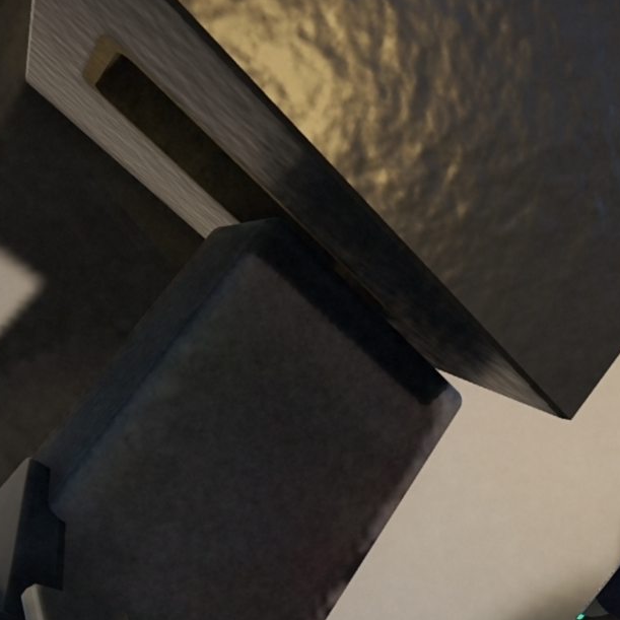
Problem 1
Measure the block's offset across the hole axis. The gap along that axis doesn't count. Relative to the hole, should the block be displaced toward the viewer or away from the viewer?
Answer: Toward the viewer
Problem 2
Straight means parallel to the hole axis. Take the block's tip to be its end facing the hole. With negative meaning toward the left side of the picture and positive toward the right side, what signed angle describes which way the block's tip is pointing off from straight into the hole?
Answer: -1.8°
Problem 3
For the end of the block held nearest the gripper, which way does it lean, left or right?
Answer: right
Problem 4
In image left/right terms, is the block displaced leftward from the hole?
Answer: No
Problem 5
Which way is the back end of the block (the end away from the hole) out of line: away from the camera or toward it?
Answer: Toward it
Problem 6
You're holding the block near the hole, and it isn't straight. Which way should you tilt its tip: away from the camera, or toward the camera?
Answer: toward
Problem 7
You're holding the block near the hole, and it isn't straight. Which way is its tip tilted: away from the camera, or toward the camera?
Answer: away
